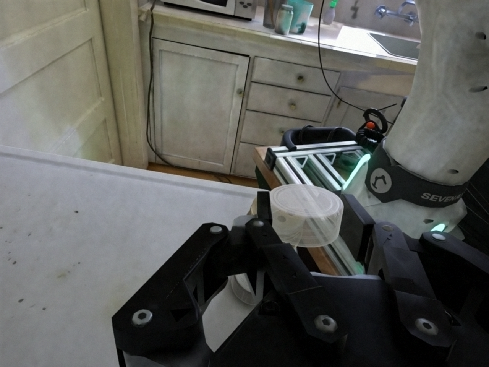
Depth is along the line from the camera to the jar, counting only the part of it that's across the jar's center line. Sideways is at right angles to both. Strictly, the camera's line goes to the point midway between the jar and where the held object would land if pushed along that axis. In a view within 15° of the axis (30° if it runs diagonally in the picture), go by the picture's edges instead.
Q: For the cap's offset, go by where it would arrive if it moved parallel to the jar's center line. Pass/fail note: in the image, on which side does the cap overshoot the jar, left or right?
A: Right
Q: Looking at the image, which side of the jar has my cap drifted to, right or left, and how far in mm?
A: Right, 17.1 mm
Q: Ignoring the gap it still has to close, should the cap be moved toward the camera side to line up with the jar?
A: No
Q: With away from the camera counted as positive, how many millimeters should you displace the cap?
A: 23.1 mm
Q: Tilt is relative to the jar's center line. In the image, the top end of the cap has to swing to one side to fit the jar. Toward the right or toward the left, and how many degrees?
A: Toward the right, 13°
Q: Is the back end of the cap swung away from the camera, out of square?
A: Yes
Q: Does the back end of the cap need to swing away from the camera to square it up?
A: No
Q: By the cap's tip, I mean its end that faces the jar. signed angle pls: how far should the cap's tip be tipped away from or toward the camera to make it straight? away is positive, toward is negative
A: +13°
